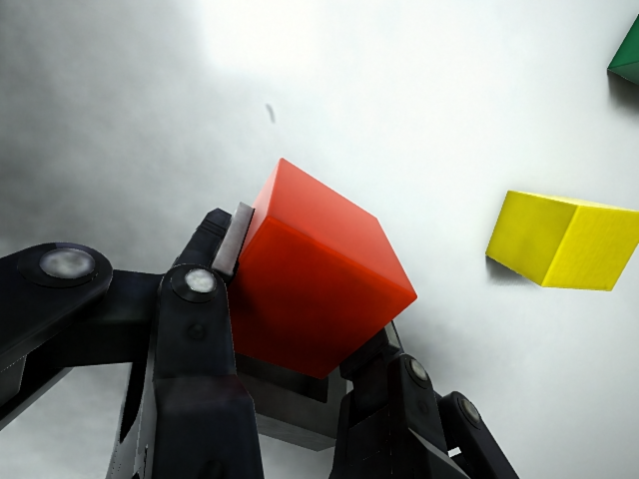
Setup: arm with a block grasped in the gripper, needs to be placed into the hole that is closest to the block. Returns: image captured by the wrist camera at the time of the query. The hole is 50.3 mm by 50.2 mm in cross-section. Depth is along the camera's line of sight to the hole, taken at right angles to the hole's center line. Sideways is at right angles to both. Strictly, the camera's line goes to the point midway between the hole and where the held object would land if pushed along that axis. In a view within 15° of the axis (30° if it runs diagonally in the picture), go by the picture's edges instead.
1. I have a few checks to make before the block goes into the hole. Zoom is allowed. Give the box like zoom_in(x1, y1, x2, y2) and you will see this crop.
zoom_in(60, 150, 380, 470)
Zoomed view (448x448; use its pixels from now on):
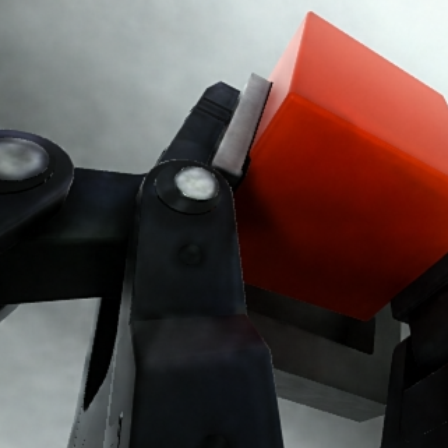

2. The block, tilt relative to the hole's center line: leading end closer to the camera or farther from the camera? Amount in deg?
9.7° closer

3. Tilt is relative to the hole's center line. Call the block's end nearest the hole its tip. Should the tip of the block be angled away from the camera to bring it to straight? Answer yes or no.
yes

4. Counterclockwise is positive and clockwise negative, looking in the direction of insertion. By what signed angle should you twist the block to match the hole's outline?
-4.9°

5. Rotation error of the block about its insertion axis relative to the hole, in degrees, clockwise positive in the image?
-4.9

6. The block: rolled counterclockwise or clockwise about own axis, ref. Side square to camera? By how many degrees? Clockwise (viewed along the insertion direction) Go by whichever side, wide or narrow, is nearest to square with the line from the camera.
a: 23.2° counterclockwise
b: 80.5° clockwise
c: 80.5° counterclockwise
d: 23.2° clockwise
a

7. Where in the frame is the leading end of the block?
(293, 219)

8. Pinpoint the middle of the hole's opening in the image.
(313, 243)

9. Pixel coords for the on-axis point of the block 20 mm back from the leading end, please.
(328, 174)

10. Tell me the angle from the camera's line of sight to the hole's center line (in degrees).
37.3

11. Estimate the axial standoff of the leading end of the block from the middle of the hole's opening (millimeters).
7.4

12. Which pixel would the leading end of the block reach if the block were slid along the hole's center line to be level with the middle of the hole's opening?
(282, 230)

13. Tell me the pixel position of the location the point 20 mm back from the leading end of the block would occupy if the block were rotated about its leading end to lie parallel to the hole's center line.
(325, 182)
